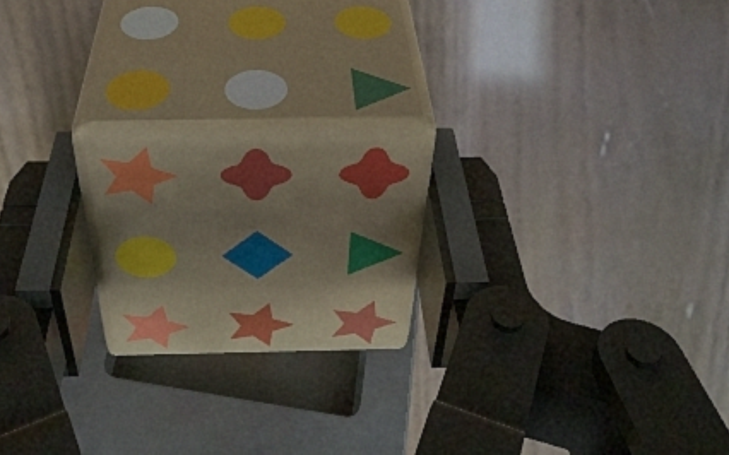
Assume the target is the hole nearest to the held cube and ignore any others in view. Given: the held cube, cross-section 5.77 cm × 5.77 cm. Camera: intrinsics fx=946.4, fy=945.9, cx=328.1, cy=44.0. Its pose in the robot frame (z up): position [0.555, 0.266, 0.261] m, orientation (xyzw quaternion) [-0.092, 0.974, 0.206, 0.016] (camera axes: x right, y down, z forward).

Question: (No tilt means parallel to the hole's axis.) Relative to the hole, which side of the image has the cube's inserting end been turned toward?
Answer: Right

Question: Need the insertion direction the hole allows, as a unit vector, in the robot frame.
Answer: [0.00, 0.82, -0.57]

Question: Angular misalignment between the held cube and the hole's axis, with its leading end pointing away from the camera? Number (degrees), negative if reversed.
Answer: -23

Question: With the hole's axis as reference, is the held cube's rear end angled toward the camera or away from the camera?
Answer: away

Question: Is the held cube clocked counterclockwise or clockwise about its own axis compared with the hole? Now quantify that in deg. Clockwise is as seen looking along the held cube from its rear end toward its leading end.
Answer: counterclockwise, 10°

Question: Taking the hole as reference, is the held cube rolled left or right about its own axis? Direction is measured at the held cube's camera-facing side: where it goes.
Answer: right

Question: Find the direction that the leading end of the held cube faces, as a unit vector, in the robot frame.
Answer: [-0.12, 0.97, -0.21]

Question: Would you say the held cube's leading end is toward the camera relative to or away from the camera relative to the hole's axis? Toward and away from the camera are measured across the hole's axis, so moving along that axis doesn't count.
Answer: toward

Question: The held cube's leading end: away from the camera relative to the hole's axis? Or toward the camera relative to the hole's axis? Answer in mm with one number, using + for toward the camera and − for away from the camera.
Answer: 2.9
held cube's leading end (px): (259, 243)
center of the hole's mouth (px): (253, 270)
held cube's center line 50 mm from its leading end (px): (257, 56)
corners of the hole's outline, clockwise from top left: (161, 140), (387, 179), (359, 418), (100, 375)
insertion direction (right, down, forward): [-0.10, 0.51, 0.85]
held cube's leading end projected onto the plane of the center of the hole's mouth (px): (254, 282)
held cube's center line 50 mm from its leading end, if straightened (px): (271, 145)
